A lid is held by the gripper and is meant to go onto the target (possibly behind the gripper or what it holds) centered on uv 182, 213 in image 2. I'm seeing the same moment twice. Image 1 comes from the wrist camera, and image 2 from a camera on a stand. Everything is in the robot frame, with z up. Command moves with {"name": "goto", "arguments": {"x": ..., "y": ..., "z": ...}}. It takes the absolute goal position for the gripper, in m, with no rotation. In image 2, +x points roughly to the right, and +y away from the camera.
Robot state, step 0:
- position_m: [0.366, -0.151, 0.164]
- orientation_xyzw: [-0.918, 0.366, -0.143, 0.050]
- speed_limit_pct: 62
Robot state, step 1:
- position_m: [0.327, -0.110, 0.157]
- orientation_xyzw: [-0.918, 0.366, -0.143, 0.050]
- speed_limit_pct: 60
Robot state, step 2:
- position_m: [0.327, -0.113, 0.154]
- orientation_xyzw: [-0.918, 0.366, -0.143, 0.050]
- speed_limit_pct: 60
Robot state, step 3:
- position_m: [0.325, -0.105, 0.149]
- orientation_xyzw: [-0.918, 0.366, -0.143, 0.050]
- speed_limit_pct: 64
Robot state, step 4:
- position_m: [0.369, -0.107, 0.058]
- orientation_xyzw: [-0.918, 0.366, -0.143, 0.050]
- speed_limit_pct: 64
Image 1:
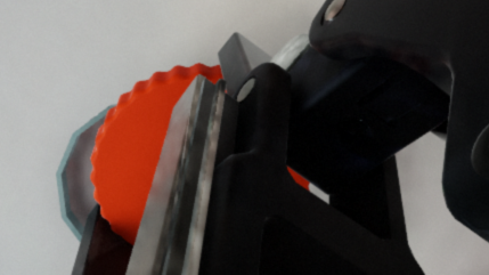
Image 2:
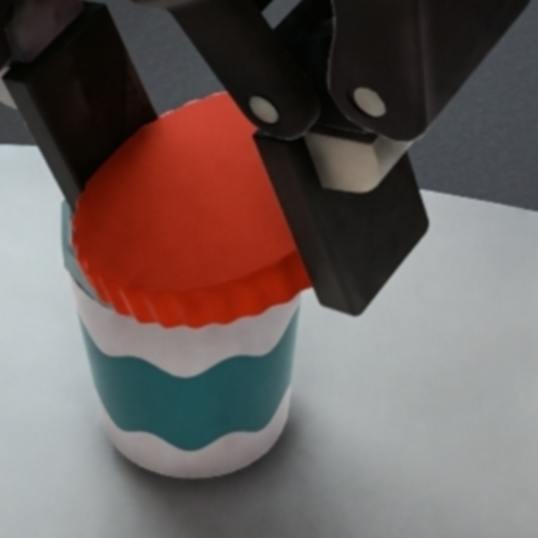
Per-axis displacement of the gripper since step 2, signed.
[0.042, 0.006, -0.096]

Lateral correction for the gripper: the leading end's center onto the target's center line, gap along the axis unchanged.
{"name": "goto", "arguments": {"x": 0.362, "y": -0.090, "z": 0.058}}

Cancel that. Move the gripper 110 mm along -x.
{"name": "goto", "arguments": {"x": 0.259, "y": -0.107, "z": 0.058}}
